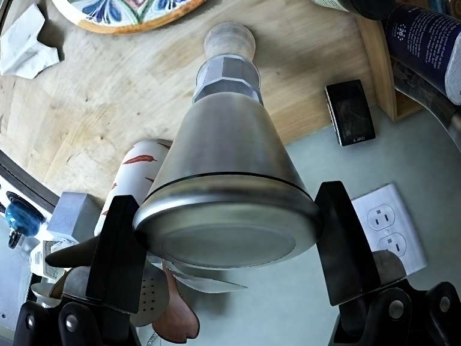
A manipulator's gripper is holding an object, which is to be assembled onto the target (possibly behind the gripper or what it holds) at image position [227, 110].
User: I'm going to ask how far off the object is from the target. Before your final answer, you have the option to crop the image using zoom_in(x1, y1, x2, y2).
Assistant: zoom_in(80, 20, 340, 280)
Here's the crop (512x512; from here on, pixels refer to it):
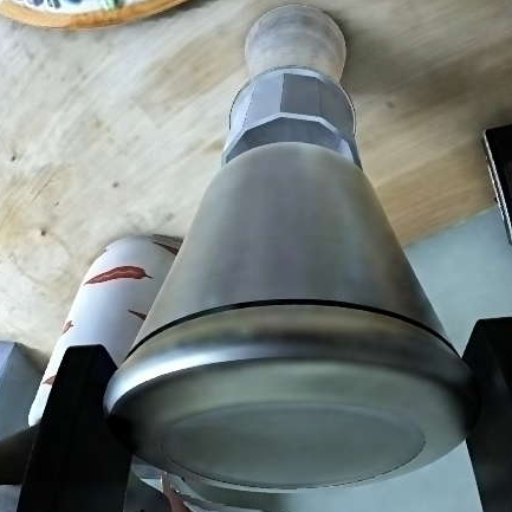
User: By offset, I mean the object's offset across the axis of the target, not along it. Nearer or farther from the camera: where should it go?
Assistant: nearer
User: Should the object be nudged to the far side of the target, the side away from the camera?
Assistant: No
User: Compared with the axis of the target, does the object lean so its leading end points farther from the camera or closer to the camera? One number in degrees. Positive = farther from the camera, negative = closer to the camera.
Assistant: -1
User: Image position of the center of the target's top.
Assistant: (291, 178)
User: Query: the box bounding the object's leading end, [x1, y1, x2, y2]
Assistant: [201, 141, 378, 282]
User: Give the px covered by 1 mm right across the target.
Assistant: 3.4
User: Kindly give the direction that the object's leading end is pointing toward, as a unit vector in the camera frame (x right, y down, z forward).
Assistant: [-0.02, -0.76, 0.65]
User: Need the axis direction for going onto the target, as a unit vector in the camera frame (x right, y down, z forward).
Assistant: [0.00, -0.75, 0.67]
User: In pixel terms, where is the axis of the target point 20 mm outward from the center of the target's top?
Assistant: (290, 218)
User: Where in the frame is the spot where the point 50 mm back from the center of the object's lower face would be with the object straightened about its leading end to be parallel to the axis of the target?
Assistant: (286, 388)
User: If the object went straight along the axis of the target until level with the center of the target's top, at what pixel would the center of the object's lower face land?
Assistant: (291, 189)
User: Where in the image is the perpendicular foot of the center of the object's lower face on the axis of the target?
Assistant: (290, 210)
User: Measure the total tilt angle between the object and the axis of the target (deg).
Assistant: 2°
